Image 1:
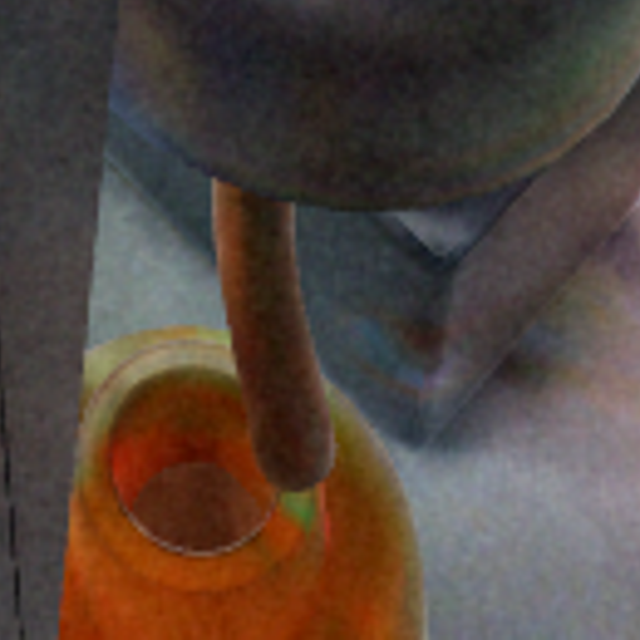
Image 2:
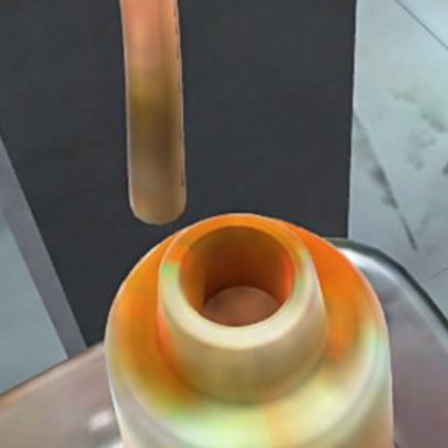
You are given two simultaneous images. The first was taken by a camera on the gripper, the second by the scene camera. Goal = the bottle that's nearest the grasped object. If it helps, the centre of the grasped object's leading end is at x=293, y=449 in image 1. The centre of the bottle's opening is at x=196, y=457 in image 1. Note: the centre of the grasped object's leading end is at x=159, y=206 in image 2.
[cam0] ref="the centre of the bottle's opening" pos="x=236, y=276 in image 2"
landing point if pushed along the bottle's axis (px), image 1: x=289, y=522
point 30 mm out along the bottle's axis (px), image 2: x=219, y=149
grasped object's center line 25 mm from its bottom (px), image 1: x=297, y=321
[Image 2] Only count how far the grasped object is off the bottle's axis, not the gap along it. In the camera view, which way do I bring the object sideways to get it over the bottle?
To the right
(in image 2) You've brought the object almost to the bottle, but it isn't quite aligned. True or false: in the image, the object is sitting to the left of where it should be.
True
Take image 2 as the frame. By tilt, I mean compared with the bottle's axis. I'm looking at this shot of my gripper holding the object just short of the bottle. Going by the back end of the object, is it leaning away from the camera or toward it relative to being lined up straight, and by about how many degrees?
Away from the camera, 5°
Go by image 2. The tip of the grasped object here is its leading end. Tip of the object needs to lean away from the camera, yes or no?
Yes
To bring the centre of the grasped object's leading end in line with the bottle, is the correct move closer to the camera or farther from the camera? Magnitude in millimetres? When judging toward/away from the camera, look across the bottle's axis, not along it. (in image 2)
4.5 mm closer
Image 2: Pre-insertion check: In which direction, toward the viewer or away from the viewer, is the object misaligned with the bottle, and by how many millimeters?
Away from the viewer, 4.5 mm
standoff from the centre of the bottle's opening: 13.3 mm
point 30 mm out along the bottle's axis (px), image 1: x=194, y=281
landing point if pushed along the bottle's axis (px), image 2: x=170, y=257
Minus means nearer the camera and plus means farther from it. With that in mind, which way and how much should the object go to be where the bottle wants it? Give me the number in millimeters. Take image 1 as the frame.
+4.5 mm
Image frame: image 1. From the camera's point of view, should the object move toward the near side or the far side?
Toward the far side.
